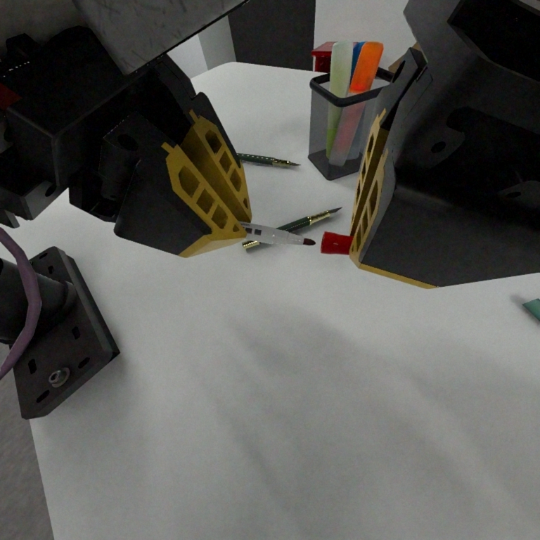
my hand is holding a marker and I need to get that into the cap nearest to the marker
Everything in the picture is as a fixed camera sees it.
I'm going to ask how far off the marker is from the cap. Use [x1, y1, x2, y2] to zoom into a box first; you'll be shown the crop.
[240, 190, 340, 290]
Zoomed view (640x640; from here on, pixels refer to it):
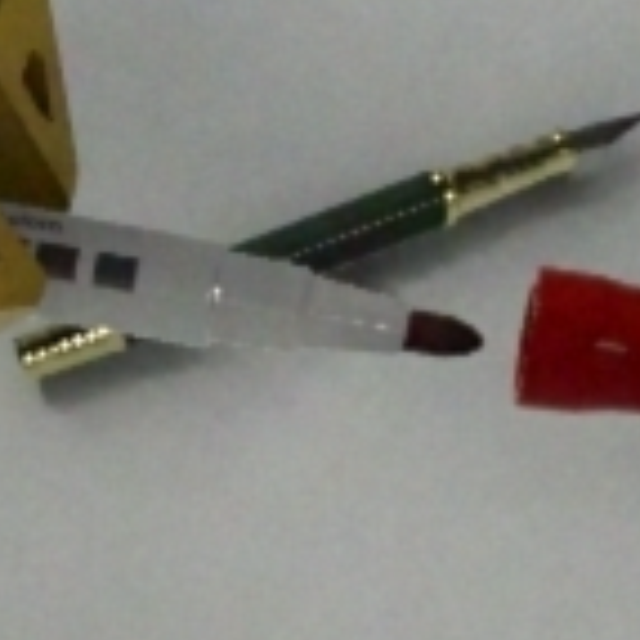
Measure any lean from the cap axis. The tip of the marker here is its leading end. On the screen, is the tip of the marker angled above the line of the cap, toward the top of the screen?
No
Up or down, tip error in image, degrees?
Down 3°
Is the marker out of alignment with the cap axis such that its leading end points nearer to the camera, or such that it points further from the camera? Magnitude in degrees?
Further, 5 degrees
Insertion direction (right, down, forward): [0.97, 0.16, -0.17]
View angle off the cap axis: 86 degrees
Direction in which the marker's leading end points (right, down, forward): [0.98, 0.19, -0.07]
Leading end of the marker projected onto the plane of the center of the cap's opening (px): (516, 347)
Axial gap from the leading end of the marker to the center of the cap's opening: 3.5 mm
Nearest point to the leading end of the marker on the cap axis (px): (489, 332)
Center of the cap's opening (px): (524, 337)
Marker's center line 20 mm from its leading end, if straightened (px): (299, 319)
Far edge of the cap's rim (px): (521, 336)
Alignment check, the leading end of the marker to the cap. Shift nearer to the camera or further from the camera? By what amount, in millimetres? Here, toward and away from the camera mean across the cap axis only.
Unclear from this view: somewhere between 25.0 mm nearer and 1.0 mm further. A closer look or another angle would help.
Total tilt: 6 degrees
